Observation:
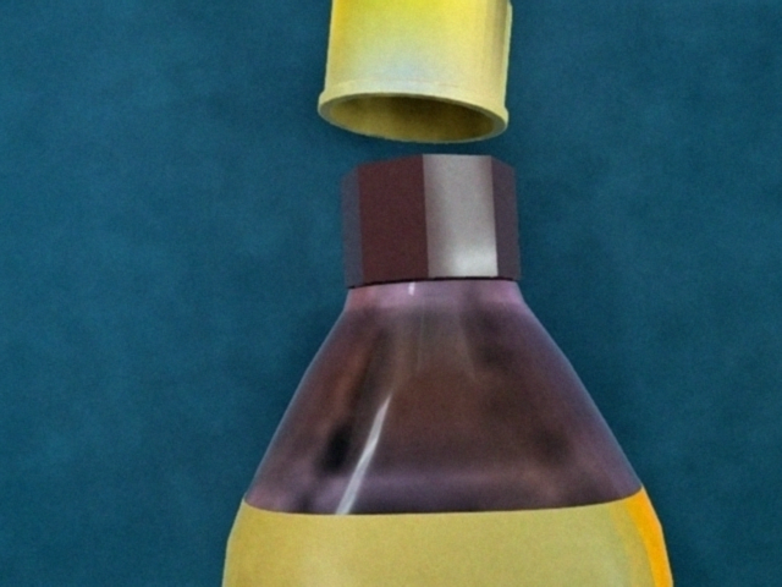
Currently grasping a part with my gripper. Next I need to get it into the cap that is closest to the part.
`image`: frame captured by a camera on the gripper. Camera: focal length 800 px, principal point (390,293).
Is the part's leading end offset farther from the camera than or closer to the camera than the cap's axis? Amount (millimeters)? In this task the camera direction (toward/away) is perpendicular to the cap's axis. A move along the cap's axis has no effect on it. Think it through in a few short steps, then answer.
Leading end at (426,173), cap at (412,120)
Gap along the axis ≈ 11.1 mm
Pushed straight in, it lands at (432,103)
Its miss has a component of 19.3 px closer to the camera
Scale that way ≈ 1.61 px/mm
Offset = 19.3 / 1.61 = 12.0 mm
Final answer: 12.0 mm closer
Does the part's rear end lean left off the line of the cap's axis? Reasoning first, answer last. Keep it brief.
Leading end at (426,173)
50 mm back along its center line: (441,496)
If it were straight, that would be at (398,493)
The difference has a component of 43.0 px right
At about 6.51 px/mm, that's 43.0 / 6.51 = 6.6 mm
Its rear end leans asin(6.6 / 50) = 8° that way, so its leading end points left
Final answer: No
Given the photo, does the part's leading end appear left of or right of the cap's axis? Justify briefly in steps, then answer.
Leading end at (426,173), cap at (412,120)
Gap along the axis ≈ 11.1 mm
Pushed straight in, it lands at (432,103)
Its miss has a component of 18.7 px right
Scale that way ≈ 6.07 px/mm
Offset = 18.7 / 6.07 = 3.1 mm
Final answer: Right
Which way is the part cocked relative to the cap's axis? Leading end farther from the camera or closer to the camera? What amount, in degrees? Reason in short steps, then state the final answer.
If it were straight, the part would be seen about 79° from end-on
It's seen about 78° from end-on
Its rear end leans 79 - 78 = 1° closer to the camera, so its leading end points farther from the camera
Final answer: 1 degree farther
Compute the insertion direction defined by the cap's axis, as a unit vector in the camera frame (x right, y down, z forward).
[0.09, -1.00, 0.04]
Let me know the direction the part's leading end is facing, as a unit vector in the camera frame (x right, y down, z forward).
[-0.04, -1.00, 0.06]
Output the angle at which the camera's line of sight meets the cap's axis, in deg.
76
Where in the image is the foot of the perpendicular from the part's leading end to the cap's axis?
(406,184)
